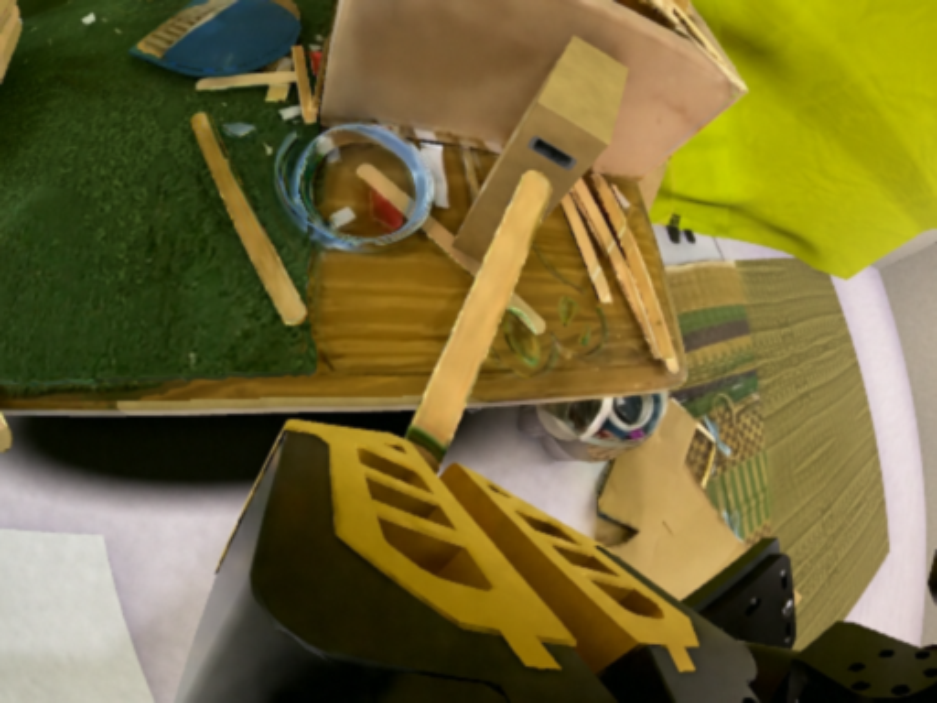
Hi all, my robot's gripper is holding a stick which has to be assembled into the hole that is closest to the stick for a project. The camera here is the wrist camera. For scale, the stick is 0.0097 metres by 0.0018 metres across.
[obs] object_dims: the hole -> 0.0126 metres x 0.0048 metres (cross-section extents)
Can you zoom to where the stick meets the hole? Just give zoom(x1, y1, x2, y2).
zoom(430, 80, 620, 270)
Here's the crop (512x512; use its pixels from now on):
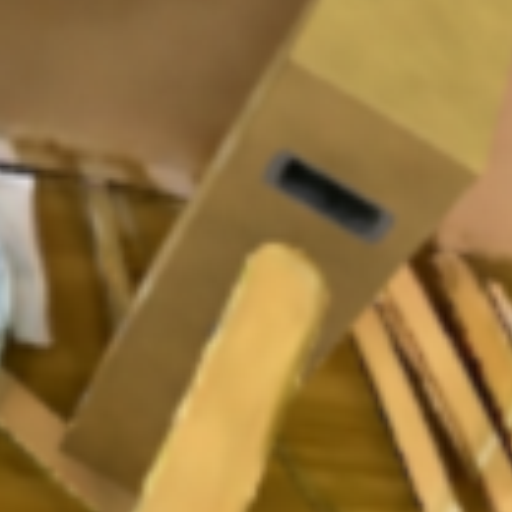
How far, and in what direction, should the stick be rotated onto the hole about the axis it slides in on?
9 degrees counterclockwise
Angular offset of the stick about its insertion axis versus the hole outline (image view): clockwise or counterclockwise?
clockwise
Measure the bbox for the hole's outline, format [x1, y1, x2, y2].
[272, 156, 385, 238]
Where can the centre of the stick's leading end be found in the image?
(300, 255)
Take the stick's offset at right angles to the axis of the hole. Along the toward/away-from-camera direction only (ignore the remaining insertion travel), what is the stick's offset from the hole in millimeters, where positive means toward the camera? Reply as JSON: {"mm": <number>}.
{"mm": 4.4}
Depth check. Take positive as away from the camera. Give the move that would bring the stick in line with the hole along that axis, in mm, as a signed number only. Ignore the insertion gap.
+4.4
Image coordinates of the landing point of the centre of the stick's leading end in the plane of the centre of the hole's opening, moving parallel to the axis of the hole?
(336, 169)
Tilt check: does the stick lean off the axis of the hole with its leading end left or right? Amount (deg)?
1 deg right
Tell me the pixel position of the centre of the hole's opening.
(328, 197)
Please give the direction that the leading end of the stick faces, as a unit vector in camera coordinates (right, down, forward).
[0.37, -0.88, 0.31]
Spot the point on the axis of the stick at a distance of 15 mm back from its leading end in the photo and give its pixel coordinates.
(255, 360)
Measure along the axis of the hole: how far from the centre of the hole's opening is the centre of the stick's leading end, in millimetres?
16.3 mm
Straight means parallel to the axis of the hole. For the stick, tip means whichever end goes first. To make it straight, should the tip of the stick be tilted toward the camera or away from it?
The tip should be tilted 6° away from the camera.
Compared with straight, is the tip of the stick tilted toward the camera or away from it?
The tip is tilted 6° toward the camera.
